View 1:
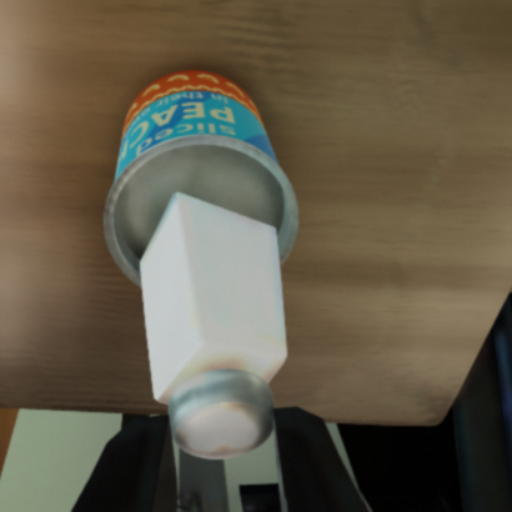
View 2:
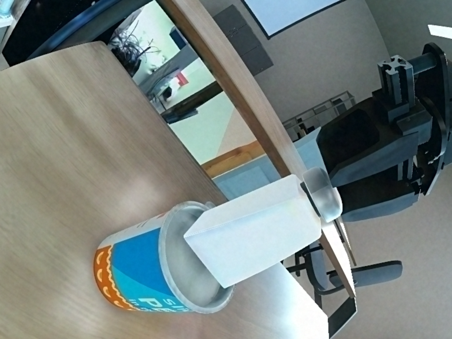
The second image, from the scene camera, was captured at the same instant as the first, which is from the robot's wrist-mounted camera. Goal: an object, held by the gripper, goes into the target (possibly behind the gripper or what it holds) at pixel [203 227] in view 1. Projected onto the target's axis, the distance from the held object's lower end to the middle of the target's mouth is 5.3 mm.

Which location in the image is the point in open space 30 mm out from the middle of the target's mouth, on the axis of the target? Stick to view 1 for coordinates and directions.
(207, 278)

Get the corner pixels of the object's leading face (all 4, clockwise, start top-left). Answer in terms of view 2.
(203, 209), (235, 254), (223, 289), (181, 237)

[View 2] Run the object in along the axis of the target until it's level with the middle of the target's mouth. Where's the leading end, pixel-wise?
(205, 249)

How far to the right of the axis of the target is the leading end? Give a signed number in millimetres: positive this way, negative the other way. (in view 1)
0

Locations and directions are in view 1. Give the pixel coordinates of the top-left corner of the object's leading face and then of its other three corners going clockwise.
(175, 189), (276, 226), (231, 291), (135, 262)

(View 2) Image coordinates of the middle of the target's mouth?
(205, 255)

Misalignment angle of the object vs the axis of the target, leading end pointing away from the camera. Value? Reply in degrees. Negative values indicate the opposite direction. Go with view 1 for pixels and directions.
-7.0

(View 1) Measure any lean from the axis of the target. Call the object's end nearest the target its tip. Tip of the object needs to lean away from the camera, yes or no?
Yes

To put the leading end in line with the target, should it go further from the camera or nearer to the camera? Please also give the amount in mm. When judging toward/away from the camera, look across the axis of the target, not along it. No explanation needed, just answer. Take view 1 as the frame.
4 mm nearer

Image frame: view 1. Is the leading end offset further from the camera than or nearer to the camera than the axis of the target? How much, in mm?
4 mm further

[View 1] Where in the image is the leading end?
(205, 244)

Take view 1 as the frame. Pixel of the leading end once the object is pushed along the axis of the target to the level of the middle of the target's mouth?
(204, 236)

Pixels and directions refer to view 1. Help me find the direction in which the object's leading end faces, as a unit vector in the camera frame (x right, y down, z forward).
[-0.12, -0.63, 0.77]

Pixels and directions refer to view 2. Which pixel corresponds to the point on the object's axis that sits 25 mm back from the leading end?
(250, 231)

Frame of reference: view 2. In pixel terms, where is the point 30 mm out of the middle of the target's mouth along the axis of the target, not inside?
(251, 243)

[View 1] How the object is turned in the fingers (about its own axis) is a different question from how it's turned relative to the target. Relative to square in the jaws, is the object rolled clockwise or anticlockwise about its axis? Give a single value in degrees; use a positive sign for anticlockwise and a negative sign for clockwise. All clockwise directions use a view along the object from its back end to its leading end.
-32.6

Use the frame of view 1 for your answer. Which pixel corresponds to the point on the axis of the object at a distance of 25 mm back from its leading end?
(211, 296)

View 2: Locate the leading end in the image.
(212, 247)

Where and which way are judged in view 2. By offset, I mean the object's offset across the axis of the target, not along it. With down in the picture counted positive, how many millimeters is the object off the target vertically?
-3 mm

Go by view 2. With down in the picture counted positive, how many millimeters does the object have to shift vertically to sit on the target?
3 mm
